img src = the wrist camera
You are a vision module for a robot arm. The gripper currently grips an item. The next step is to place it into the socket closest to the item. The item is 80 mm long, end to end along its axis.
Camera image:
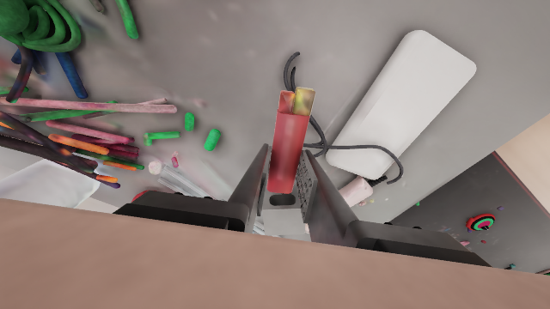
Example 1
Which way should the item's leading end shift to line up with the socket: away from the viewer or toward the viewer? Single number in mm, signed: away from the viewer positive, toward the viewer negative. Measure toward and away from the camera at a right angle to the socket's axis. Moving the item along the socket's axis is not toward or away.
+4.9
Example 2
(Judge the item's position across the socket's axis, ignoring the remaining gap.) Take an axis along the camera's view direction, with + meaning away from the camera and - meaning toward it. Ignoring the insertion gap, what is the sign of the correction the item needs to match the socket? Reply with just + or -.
+
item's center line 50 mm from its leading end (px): [289, 134]
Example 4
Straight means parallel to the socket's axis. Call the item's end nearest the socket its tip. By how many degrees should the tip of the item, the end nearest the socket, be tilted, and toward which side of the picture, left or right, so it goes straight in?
9° to the right
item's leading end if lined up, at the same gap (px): [282, 185]
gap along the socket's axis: 16.8 mm
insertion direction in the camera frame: [0.03, 0.86, 0.52]
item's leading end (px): [279, 189]
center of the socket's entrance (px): [282, 199]
